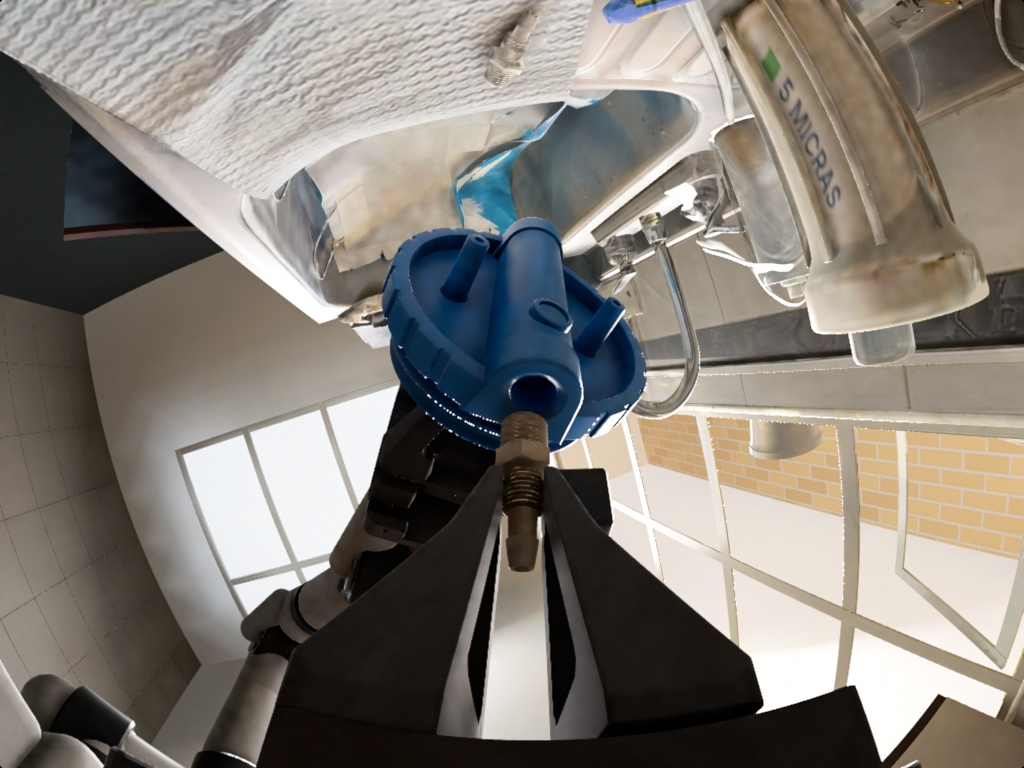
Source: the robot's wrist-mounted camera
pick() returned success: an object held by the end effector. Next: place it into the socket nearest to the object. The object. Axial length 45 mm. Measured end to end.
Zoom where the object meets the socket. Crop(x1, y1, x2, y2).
crop(380, 370, 680, 670)
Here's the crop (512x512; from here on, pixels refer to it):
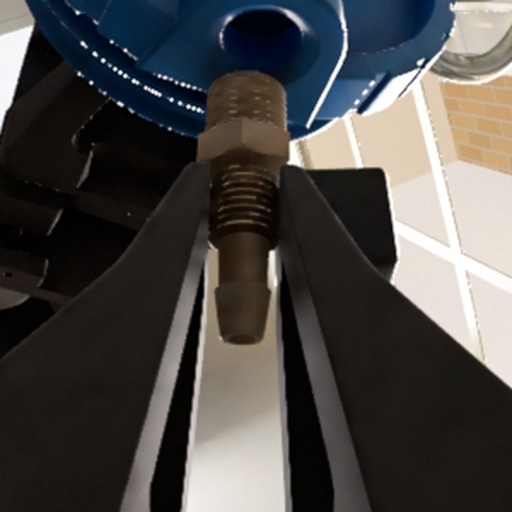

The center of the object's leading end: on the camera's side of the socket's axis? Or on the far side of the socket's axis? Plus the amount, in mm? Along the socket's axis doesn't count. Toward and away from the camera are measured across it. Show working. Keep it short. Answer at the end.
Leading end at [246, 93], socket at [261, 48]
Gap along the axis ≈ 1.7 mm
Pushed straight in, it lands at [246, 86]
Its miss has a component of 38.0 px away from the camera
Scale that way ≈ 4.2 px/mm
Offset = 38.0 / 4.2 = 9.0 mm
So: 9.0 mm to the far side

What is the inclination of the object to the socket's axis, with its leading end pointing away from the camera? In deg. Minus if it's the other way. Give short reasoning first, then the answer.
Leading end at [246, 93]
30 mm back along its center line: [243, 249]
If it were straight, that would be at [243, 243]
The difference has a component of 6.2 px away from the camera
At about 3.53 px/mm, that's 6.2 / 3.53 = 1.8 mm
Its back end leans asin(1.8 / 30) = 3° that way, so its leading end points towards the camera
So: -3
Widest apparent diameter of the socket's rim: 104 px
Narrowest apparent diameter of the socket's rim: 76 px
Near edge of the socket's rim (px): [262, 8]
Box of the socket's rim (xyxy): [209, 8, 313, 85]
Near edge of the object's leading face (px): [246, 67]
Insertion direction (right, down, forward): [0.03, -0.66, 0.75]
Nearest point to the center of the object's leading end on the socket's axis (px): [261, 56]
